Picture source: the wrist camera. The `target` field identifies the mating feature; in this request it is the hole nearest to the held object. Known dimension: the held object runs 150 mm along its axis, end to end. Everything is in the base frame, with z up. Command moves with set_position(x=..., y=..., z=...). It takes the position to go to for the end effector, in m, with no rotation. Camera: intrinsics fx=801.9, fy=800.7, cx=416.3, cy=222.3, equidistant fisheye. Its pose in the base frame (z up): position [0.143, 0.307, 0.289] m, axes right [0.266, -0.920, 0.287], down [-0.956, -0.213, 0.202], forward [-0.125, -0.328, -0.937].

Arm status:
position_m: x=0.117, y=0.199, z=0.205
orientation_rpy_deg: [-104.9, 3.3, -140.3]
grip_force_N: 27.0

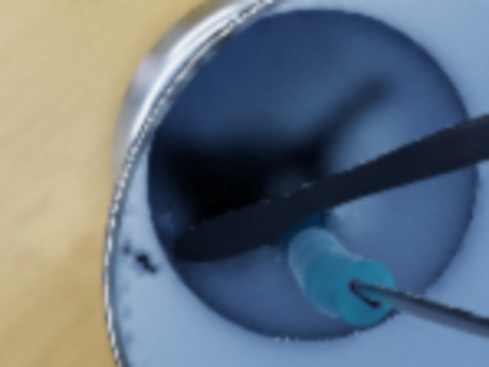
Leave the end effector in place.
set_position(x=0.117, y=0.199, z=0.205)
